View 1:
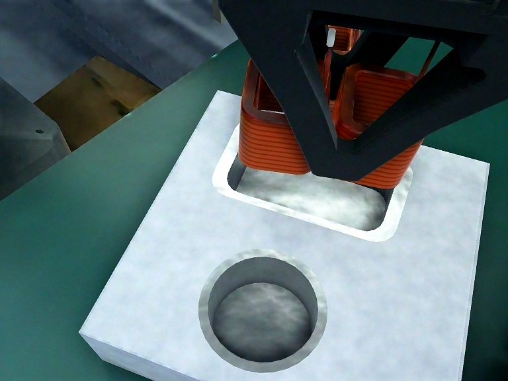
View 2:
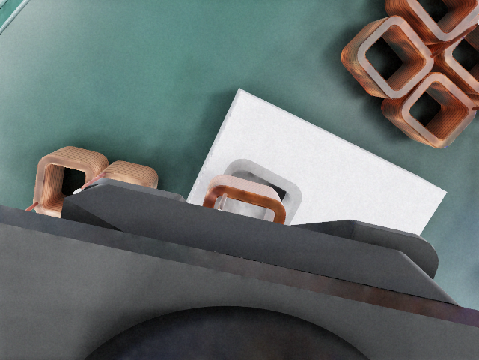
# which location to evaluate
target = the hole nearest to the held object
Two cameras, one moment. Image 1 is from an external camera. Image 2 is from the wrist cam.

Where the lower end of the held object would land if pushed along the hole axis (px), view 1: [318, 165]
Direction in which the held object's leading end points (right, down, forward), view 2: [-0.02, -0.20, 0.98]
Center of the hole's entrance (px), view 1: [312, 174]
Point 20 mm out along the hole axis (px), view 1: [319, 136]
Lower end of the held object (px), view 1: [322, 143]
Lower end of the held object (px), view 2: [231, 239]
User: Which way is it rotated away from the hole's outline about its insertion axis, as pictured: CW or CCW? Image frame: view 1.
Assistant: CCW
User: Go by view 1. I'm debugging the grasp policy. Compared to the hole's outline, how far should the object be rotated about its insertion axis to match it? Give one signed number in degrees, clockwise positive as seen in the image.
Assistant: 13°
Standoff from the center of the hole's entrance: 12 mm
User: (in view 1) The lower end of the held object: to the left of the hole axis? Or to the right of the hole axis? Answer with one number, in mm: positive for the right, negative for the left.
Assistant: 1
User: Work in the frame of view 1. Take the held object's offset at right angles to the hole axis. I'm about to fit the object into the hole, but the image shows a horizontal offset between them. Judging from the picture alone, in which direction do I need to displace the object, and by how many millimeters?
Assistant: Left, 1 mm.
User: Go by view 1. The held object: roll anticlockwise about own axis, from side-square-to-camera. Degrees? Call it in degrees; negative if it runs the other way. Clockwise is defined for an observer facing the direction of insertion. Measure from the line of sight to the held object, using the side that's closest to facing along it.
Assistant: 8
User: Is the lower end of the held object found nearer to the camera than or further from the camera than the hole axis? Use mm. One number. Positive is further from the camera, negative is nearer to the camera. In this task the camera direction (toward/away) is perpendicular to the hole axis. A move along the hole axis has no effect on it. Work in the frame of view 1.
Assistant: 4
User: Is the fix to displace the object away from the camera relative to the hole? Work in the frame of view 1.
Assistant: No
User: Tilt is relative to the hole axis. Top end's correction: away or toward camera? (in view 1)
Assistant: toward
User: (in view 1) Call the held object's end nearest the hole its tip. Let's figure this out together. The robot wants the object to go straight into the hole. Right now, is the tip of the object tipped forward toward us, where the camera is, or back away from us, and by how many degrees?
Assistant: Forward toward us, 2 degrees.
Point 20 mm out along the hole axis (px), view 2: [240, 253]
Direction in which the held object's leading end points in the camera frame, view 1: [-0.07, 0.58, 0.81]
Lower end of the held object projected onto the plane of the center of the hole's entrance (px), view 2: [231, 228]
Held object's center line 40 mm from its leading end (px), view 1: [349, 44]
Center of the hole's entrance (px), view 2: [239, 233]
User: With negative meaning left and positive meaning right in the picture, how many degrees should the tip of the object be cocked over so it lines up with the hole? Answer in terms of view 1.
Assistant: 4°
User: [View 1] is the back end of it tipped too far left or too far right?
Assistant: right
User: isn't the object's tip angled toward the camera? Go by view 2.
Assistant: no
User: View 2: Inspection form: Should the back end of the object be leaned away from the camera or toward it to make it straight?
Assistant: The back end should be leaned 4° away from the camera.
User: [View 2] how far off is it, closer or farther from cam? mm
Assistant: closer, 3 mm
